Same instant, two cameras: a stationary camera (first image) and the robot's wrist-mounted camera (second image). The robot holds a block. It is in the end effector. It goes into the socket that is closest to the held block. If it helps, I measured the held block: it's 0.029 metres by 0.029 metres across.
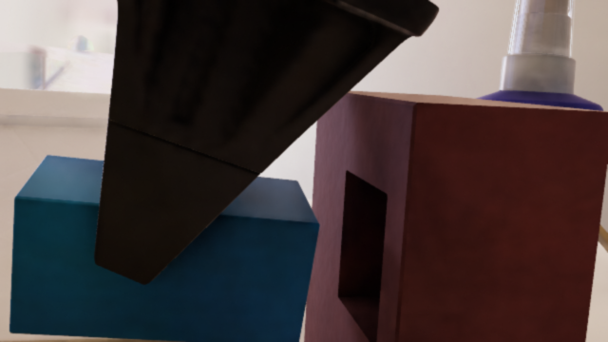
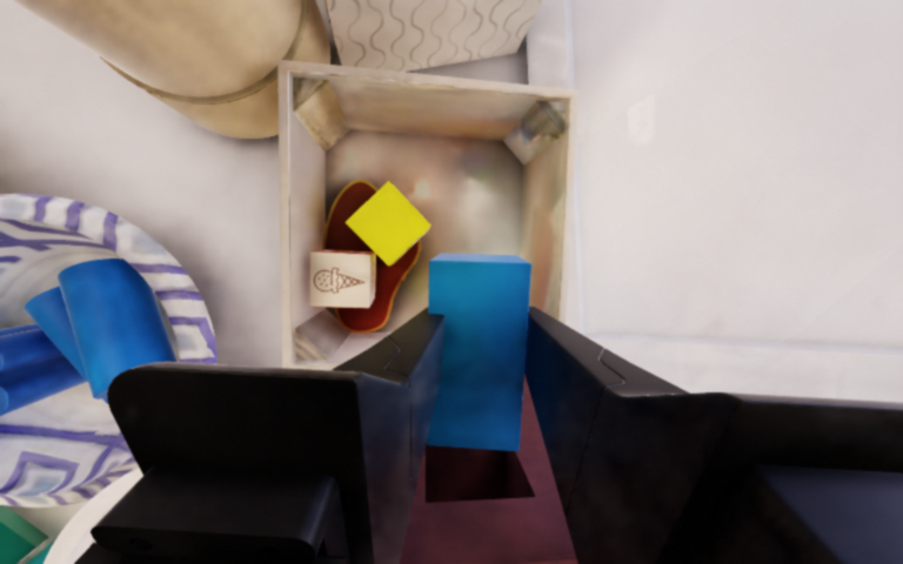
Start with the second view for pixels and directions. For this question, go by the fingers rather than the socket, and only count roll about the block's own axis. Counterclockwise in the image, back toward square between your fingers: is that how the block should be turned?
Yes
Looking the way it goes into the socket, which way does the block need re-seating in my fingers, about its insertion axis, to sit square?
Counterclockwise
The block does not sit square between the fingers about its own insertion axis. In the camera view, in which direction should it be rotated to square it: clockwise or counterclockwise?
Counterclockwise
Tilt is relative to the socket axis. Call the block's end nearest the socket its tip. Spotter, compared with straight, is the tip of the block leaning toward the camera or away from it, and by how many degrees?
Away from the camera, 4°
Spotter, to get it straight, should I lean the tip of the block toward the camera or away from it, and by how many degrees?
Toward the camera, 4°
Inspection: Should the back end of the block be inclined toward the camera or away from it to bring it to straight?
The back end should be inclined 4° away from the camera.
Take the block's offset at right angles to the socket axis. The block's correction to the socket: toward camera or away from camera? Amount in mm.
Toward camera, 1.6 mm.
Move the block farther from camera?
No
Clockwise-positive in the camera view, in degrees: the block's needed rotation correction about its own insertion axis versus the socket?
-9°
